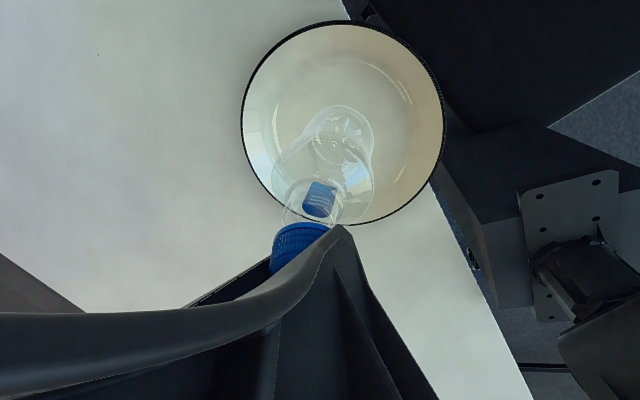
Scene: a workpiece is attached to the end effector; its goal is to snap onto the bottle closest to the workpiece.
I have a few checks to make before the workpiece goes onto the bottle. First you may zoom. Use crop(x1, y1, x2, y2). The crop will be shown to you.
crop(230, 170, 370, 310)
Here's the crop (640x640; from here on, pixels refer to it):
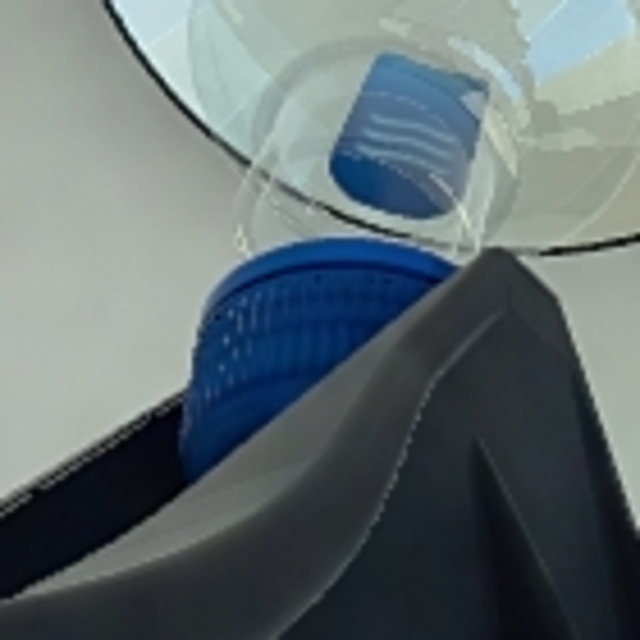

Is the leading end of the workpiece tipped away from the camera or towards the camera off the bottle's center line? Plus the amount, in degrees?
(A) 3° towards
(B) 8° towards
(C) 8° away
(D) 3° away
B

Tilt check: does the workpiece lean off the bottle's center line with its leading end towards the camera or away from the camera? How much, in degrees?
8° towards

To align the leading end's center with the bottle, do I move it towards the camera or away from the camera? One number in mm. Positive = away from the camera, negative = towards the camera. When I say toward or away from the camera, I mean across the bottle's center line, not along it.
-6.0

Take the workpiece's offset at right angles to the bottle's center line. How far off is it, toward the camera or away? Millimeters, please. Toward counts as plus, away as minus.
-6.0 mm

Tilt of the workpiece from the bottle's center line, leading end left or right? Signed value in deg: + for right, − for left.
-12

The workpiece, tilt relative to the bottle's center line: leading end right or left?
left
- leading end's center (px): (354, 339)
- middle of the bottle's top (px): (351, 244)
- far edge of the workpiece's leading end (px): (319, 421)
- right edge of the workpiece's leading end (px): (501, 365)
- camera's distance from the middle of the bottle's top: 11.9 cm
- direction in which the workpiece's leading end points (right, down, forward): [0.02, -0.68, 0.73]
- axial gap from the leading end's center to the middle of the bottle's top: 7.2 mm
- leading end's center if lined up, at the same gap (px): (335, 286)
